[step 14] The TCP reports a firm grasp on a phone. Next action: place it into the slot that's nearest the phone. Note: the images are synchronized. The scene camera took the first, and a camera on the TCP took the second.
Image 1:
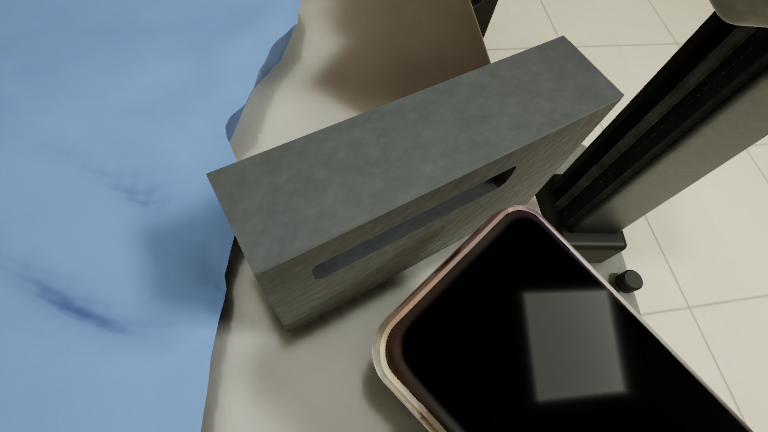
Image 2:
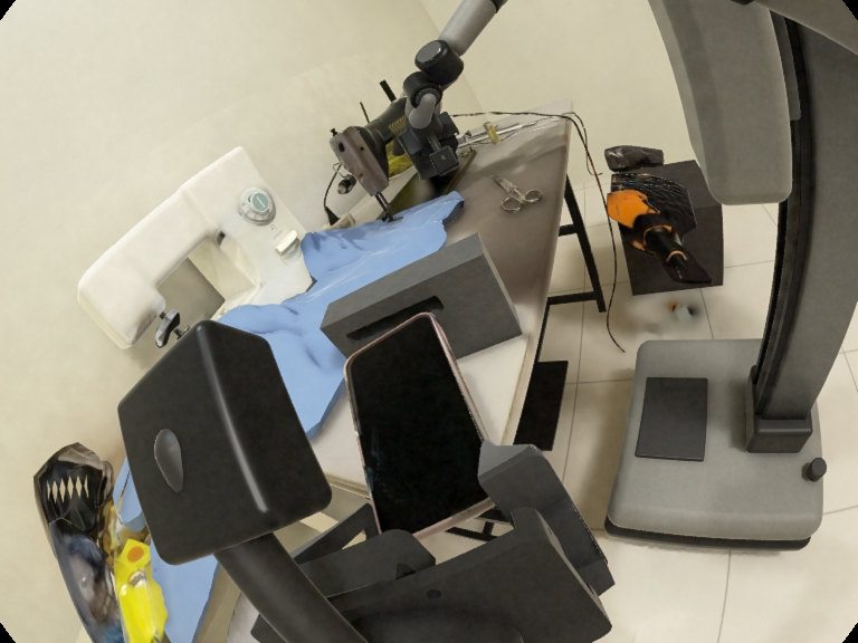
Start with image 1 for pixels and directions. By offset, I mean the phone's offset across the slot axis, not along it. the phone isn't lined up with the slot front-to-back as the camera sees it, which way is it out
forward, toward the camera
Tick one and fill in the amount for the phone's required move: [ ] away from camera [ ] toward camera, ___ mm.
Away from camera, 2 mm
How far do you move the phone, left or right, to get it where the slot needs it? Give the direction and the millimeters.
2 mm right
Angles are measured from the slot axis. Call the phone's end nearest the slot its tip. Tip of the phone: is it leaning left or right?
Left.
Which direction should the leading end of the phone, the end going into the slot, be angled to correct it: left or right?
right
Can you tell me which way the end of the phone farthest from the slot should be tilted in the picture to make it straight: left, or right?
Left
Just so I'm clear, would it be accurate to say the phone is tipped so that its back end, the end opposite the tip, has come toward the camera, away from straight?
No
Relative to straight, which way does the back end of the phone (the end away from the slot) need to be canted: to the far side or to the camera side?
Camera side
